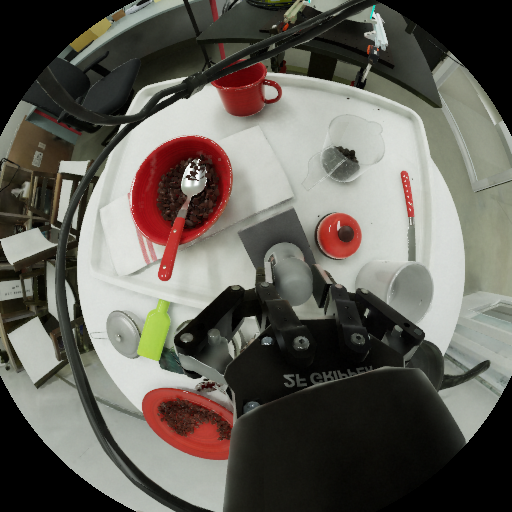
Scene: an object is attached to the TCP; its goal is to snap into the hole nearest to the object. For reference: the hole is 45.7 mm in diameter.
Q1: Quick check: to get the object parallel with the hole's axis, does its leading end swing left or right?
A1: right
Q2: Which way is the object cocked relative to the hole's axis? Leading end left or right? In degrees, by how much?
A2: 6° left
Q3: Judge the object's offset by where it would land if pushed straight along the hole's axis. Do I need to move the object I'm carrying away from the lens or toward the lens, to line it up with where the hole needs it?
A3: I need to move it away from the lens.
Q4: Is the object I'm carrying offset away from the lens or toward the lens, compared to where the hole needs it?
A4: It's offset toward the lens.
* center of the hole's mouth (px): (284, 261)
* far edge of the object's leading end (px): (285, 279)
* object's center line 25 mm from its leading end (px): (287, 270)
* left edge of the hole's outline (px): (264, 263)
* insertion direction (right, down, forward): [0.10, -0.32, 0.94]
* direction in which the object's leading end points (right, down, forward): [0.00, -0.31, 0.95]
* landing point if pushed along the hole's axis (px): (283, 259)
